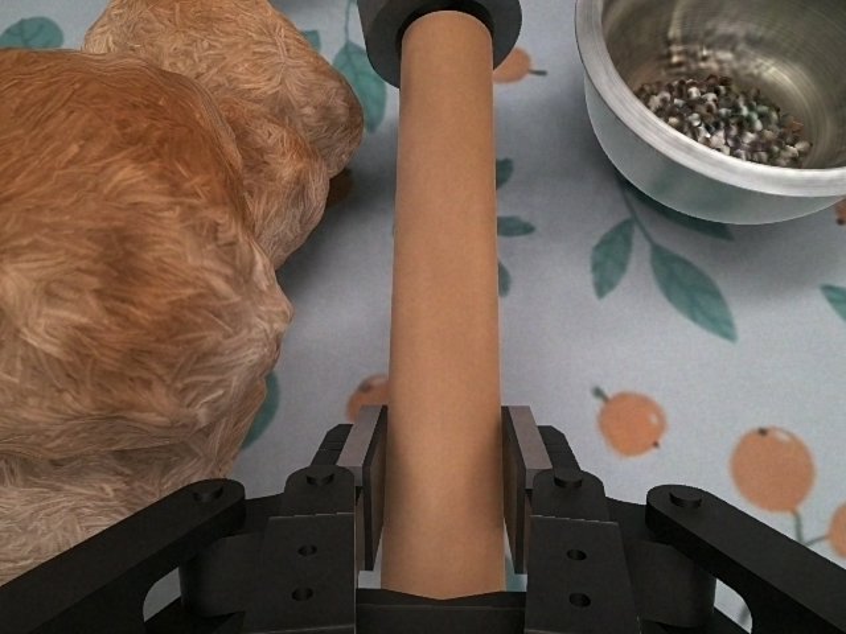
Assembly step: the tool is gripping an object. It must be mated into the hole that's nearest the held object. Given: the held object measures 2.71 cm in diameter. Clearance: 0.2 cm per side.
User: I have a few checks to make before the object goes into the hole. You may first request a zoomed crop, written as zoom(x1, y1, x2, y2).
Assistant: zoom(230, 0, 630, 400)
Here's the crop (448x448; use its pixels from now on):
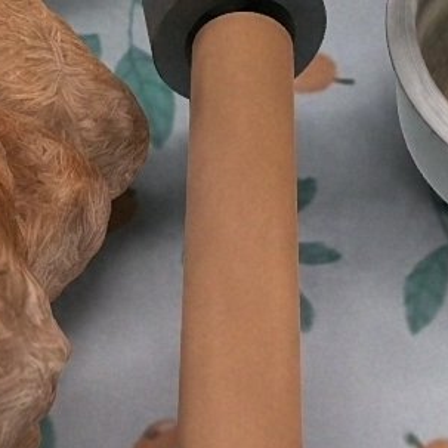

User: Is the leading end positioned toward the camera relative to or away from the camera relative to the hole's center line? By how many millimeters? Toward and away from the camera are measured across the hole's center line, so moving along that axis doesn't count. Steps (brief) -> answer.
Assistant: Leading end at (242, 49), hole at (240, 44)
Gap along the axis ≈ 4.6 mm
Pushed straight in, it lands at (239, 36)
Its miss has a component of 7.4 px toward the camera
Scale that way ≈ 2.74 px/mm
Offset = 7.4 / 2.74 = 2.7 mm
Answer: 2.7 mm toward

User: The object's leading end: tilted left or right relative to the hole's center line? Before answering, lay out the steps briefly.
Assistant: Leading end at (242, 49)
50 mm back along its center line: (241, 209)
If it were straight, that would be at (282, 204)
The difference has a component of 40.8 px left
At about 4.11 px/mm, that's 40.8 / 4.11 = 9.9 mm
Its tail end leans asin(9.9 / 50) = 11° that way, so its leading end points right
Answer: right
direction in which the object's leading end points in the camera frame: [0.02, -0.93, 0.36]
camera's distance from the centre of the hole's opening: 21.6 cm
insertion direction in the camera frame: [-0.18, -0.91, 0.36]
